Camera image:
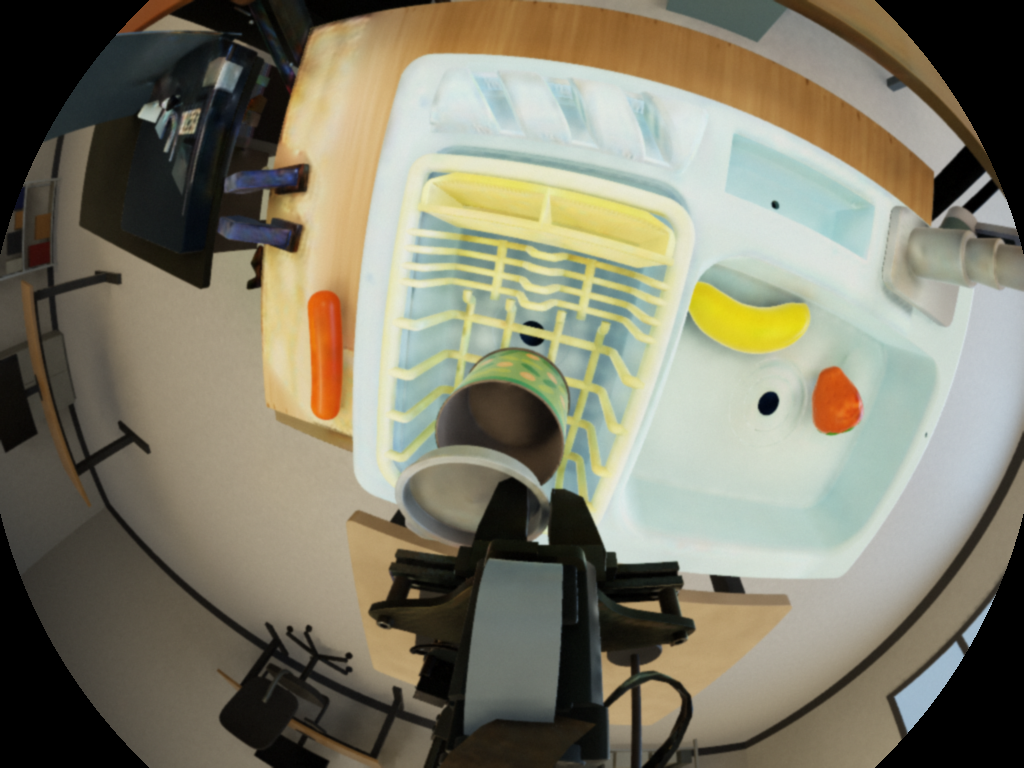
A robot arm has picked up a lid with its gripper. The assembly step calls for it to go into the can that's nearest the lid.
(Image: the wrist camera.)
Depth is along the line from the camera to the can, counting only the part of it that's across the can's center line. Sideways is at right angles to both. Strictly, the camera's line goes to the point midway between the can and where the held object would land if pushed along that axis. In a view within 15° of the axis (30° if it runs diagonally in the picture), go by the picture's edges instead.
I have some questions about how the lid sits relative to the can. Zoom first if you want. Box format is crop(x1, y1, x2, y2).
crop(280, 290, 590, 600)
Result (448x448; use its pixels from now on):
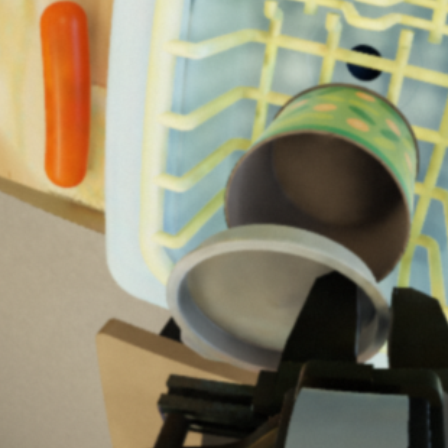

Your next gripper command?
Swing the lid's back end 10° left and 11° closer to the camera, pivoting on its leading end. Move the lid 12.7 mm closer to the camera. Then push it straight in.
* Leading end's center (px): x=281, y=294
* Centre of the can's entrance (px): x=314, y=220
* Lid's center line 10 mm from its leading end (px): x=275, y=320
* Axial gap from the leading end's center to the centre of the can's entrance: 26.6 mm
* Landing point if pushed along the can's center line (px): x=301, y=248
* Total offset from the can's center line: 12.7 mm
